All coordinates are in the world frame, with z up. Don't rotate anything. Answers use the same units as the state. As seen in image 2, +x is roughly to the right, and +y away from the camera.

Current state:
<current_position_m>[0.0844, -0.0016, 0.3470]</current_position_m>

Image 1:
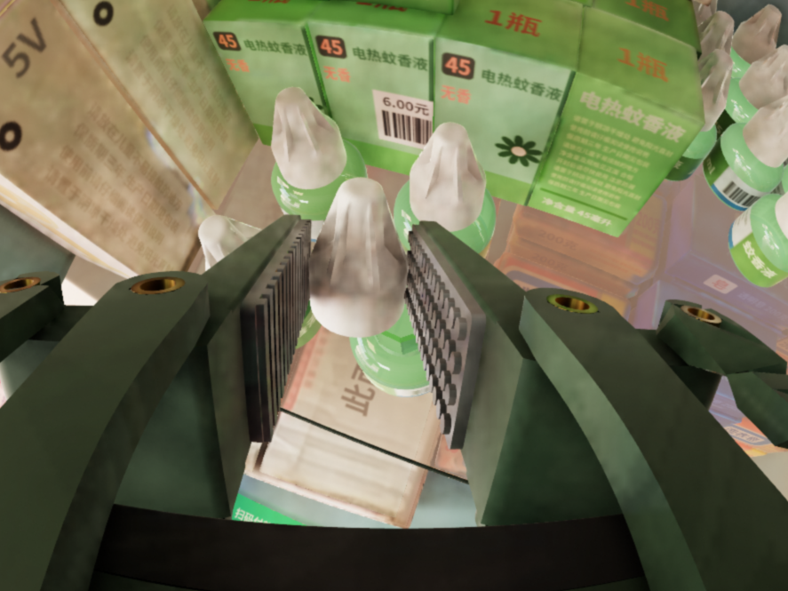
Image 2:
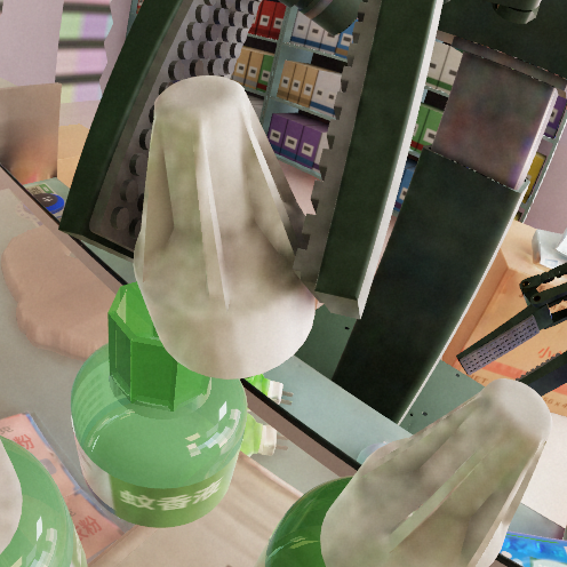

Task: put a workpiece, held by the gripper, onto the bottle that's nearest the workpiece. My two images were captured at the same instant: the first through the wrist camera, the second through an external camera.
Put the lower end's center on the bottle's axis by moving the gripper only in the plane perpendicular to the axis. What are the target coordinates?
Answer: [0.0725, 0.0033, 0.3470]
